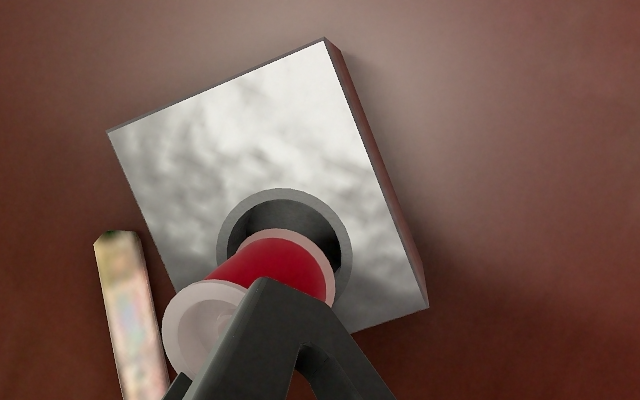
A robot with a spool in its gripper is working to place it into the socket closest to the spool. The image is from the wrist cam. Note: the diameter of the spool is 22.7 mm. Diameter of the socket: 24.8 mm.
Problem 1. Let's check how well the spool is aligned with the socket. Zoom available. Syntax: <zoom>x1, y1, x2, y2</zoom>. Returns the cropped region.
<zoom>160, 120, 430, 390</zoom>
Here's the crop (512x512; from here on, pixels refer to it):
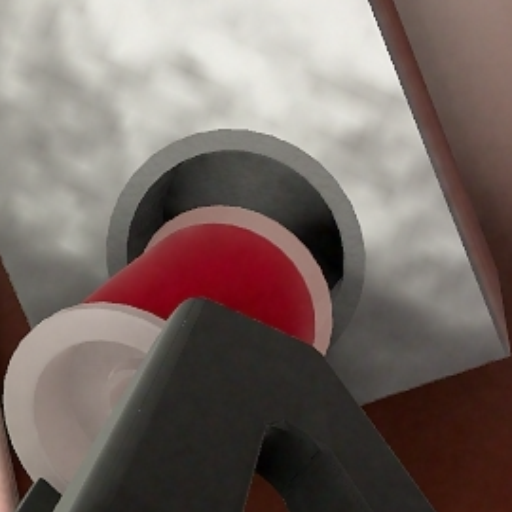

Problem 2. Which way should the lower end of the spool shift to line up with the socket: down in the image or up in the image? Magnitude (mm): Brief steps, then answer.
Leading end at (234, 302), socket at (234, 259)
Gap along the axis ≈ 4.9 mm
Pushed straight in, it lands at (242, 289)
Its miss has a component of 30.2 px down in the image
Scale that way ≈ 8.58 px/mm
Offset = 30.2 / 8.58 = 3.5 mm
Answer: up, 3.5 mm

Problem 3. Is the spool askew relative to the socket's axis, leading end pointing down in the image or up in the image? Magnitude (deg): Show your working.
Leading end at (234, 302)
10 mm back along its center line: (197, 342)
If it were straight, that would be at (216, 332)
The difference has a component of 11.4 px down in the image
At about 9.55 px/mm, that's 11.4 / 9.55 = 1.2 mm
Its tail end leans asin(1.2 / 10) = 7° that way, so its leading end points up in the image
Answer: up, 7°

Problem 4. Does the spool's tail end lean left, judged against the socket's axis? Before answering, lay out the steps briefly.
Leading end at (234, 302)
10 mm back along its center line: (197, 342)
If it were straight, that would be at (216, 332)
The difference has a component of 19.1 px left
At about 9.79 px/mm, that's 19.1 / 9.79 = 2.0 mm
Its tail end leans asin(2.0 / 10) = 12° that way, so its leading end points right
Answer: yes
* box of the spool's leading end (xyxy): [140, 203, 334, 396]
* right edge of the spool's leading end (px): (335, 315)
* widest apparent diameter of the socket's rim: 221 px
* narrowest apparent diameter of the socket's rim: 209 px
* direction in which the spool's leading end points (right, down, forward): [0.32, -0.28, 0.91]
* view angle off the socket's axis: 19°
